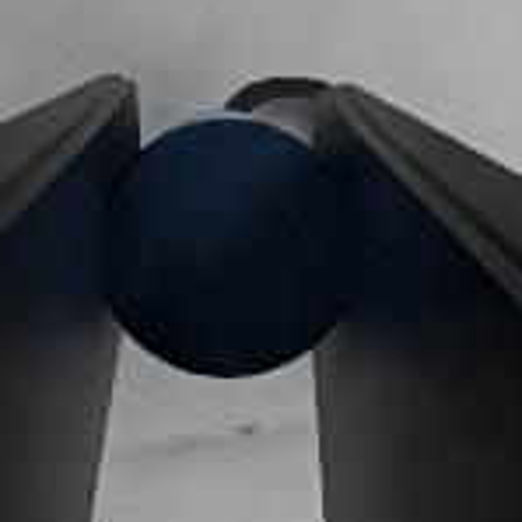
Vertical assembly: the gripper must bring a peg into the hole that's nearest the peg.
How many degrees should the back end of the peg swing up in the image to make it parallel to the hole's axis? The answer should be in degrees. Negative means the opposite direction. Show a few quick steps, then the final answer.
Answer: Leading end at x=220, y=181
30 mm back along its center line: x=224, y=214
If it were straight, that would be at x=228, y=240
The difference has a component of 25.7 px up in the image
At about 12.18 px/mm, that's 25.7 / 12.18 = 2.1 mm
Its back end leans asin(2.1 / 30) = 4° that way, so its leading end points down in the image
So: -4

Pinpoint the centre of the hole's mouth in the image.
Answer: x=291, y=165

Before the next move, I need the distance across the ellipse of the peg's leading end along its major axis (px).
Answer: 145 px

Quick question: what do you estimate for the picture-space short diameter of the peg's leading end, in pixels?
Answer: 142 px

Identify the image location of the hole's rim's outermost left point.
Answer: x=222, y=165

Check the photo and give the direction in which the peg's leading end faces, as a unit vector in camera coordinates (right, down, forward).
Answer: [0.02, 0.03, 1.00]

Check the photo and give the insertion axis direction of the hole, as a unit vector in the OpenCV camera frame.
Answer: [0.00, -0.04, 1.00]

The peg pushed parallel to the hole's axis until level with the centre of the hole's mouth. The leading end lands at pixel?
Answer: x=218, y=165
